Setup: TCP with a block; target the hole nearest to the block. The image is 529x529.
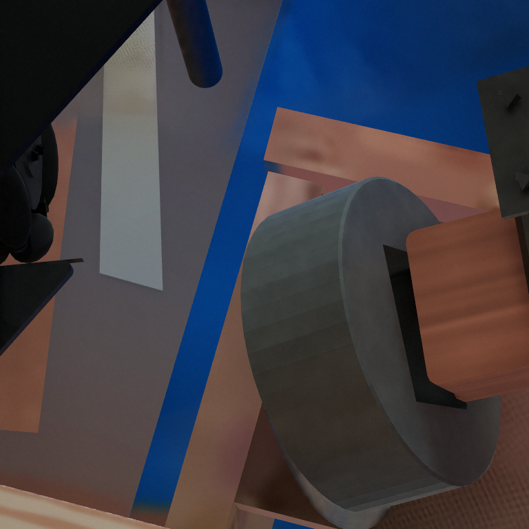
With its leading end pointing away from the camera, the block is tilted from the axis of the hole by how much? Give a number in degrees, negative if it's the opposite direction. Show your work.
Leading end at (434, 319)
20 mm back along its center line: (509, 301)
If it were straight, that would be at (504, 296)
The difference has a component of 4.1 px further from the camera
At about 1.47 px/mm, that's 4.1 / 1.47 = 2.8 mm
Its back end leans asin(2.8 / 20) = 8° that way, so its leading end points nearer to the camera
=> -8
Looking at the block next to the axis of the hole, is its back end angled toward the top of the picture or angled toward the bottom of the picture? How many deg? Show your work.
Leading end at (434, 319)
20 mm back along its center line: (509, 301)
If it were straight, that would be at (504, 296)
The difference has a component of 6.2 px toward the bottom of the picture
At about 4.0 px/mm, that's 6.2 / 4.0 = 1.6 mm
Its back end leans asin(1.6 / 20) = 5° that way, so its leading end points toward the top of the picture
=> 5° down
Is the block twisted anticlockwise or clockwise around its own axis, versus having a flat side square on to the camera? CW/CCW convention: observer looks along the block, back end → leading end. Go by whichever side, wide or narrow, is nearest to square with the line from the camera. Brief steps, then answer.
Across its leading end, its midline runs from (421, 245) to (446, 395)
Square to the camera, that would run from (415, 243) to (452, 395)
So it's rolled about 15° clockwise
=> Clockwise
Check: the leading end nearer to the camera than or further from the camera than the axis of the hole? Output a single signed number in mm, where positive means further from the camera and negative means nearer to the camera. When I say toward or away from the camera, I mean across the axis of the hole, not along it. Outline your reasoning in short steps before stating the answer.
Leading end at (434, 319), hole at (425, 328)
Gap along the axis ≈ 4.9 mm
Pushed straight in, it lands at (417, 324)
Its miss has a component of 6.7 px nearer to the camera
Scale that way ≈ 1.6 px/mm
Offset = 6.7 / 1.6 = 4.2 mm
=> -4.2
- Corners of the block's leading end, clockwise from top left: (404, 232), (438, 257), (463, 403), (429, 386)
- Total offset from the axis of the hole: 4.5 mm
